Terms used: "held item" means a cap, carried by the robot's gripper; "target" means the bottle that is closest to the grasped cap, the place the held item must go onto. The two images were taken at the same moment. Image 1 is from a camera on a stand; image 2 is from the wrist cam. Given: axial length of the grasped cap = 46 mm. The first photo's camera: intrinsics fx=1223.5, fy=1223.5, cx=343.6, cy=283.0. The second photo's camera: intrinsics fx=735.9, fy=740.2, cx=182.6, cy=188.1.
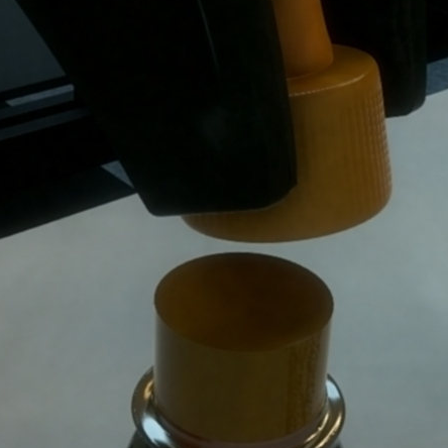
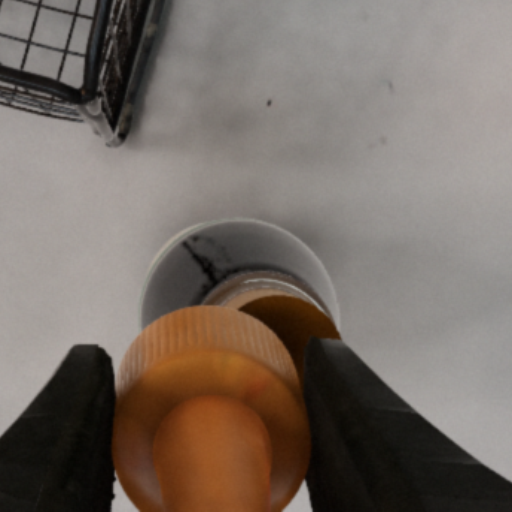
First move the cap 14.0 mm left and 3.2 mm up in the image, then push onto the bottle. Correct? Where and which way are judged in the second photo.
Not yet. That move goes the wrong way. Swing the cap's tail end 11.5° up in the image, pivoting on its leading end. Shift the cap 14.0 mm right and 3.2 mm up in the image. Then push it straight on.
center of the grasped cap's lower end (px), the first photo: (285, 200)
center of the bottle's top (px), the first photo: (244, 299)
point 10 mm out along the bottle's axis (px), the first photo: (247, 237)
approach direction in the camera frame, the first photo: [-0.08, 0.84, 0.54]
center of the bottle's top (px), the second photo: (278, 364)
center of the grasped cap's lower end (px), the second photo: (206, 392)
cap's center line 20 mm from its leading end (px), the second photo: (211, 449)
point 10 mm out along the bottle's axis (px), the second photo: (288, 374)
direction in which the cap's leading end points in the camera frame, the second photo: [-0.01, -0.14, 0.99]
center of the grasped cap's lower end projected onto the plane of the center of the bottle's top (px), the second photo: (203, 382)
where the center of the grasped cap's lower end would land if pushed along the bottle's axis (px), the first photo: (282, 251)
